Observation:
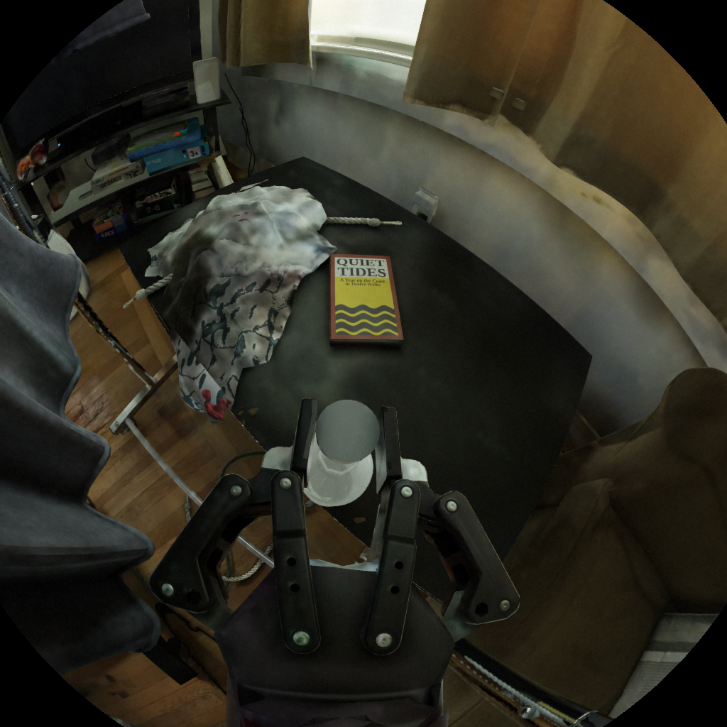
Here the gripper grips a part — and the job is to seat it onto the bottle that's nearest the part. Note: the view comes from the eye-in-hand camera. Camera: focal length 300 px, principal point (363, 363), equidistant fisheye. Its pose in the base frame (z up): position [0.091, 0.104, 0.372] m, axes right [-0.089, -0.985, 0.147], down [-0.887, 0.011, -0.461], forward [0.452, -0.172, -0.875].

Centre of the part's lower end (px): (345, 434)
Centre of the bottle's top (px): (339, 453)
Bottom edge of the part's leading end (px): (345, 464)
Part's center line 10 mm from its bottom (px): (347, 431)
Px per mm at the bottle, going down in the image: 1.7
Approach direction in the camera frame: [-0.15, 0.46, 0.88]
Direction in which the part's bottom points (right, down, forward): [-0.14, 0.40, 0.91]
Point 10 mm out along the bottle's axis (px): (340, 450)
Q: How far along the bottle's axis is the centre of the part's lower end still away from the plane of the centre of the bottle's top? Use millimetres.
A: Hard to tell when looking along the axis: roughly 19 to 38 mm. A side view would help.
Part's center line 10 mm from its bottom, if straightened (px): (347, 429)
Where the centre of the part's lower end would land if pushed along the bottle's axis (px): (341, 446)
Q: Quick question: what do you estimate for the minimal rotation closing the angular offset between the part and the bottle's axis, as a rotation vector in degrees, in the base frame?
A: [1, 4, 0]
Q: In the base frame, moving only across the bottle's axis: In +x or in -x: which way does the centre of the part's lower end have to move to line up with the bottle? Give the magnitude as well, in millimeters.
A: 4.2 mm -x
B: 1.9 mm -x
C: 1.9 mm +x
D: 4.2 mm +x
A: A
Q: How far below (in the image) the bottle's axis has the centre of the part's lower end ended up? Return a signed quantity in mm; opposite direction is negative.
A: -4.3
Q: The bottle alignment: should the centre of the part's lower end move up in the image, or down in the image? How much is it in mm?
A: Down, 4.3 mm
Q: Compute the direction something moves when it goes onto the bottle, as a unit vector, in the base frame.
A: [0.00, 0.00, -1.00]
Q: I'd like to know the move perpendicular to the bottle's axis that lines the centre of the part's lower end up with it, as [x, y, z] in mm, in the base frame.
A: [-4.2, 1.5, 0.0]
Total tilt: 4 degrees
